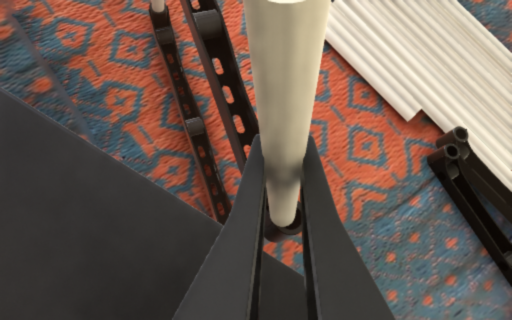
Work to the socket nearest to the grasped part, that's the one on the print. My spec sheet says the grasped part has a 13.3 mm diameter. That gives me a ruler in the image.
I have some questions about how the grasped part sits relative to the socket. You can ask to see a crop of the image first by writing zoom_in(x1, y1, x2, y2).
zoom_in(240, 170, 340, 270)
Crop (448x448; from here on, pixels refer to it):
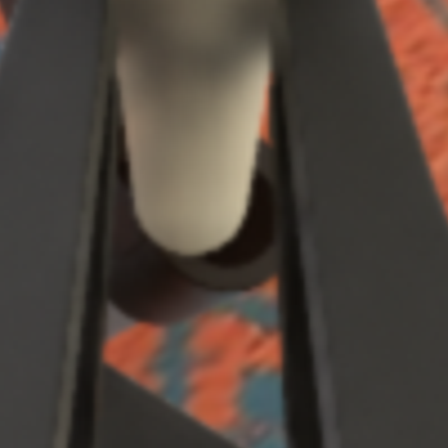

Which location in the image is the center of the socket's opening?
(225, 212)

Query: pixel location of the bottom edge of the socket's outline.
(227, 268)

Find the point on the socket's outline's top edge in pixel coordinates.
(224, 157)

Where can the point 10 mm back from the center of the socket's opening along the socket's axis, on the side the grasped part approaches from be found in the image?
(247, 196)

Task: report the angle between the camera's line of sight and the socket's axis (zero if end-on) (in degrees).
18°

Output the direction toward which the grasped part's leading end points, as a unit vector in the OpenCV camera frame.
[0.06, 0.32, 0.95]

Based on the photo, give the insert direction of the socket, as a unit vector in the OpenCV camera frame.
[-0.18, 0.31, 0.93]

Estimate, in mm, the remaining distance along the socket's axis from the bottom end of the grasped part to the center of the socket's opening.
5.0 mm

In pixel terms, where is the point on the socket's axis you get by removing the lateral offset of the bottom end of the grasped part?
(236, 204)

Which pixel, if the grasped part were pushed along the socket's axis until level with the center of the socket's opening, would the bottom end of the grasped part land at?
(180, 206)
